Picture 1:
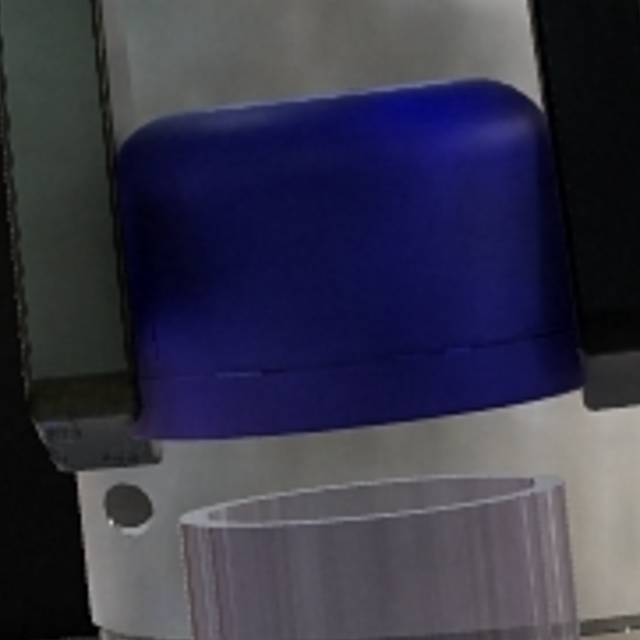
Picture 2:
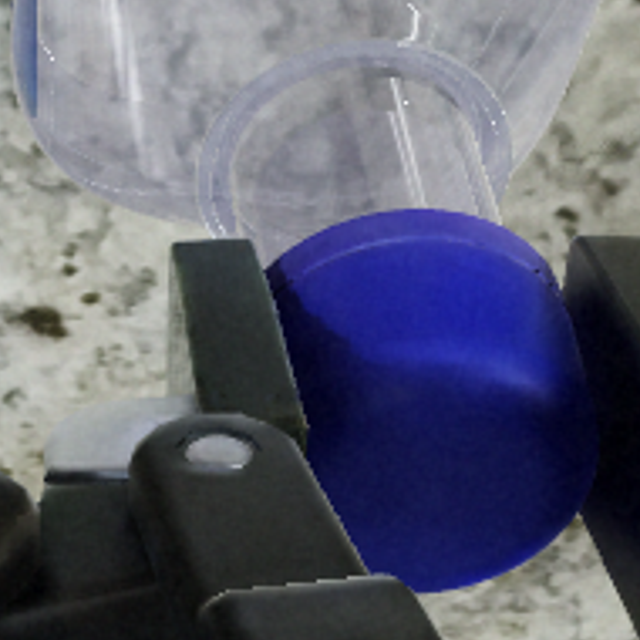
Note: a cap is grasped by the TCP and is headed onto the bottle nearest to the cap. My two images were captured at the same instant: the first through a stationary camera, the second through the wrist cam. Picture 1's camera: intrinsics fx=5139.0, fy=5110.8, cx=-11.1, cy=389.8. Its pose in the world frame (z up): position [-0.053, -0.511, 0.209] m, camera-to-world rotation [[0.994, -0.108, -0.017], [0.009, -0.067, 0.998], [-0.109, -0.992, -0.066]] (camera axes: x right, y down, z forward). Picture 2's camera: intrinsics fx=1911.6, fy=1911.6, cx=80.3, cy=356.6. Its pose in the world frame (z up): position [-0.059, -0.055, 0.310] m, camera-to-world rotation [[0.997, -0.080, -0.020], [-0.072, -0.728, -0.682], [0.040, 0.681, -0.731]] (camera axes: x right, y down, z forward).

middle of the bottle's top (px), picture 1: [370, 499]
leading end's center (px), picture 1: [357, 409]
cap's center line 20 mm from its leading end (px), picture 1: [323, 107]
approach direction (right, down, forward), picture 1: [0.11, 0.99, 0.07]
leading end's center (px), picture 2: [395, 337]
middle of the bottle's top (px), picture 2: [385, 311]
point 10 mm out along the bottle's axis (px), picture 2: [403, 384]
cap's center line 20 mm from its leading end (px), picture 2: [431, 499]
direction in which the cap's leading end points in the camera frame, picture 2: [-0.03, -0.68, 0.73]
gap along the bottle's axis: 5.8 mm
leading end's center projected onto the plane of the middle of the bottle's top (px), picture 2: [385, 296]
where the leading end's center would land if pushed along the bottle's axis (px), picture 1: [367, 496]
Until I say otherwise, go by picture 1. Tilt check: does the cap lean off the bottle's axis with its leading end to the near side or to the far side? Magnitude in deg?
far side, 0.1 deg
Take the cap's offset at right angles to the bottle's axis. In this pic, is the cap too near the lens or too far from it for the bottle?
Too far
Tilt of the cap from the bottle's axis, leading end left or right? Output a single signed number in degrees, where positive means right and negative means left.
+0.5
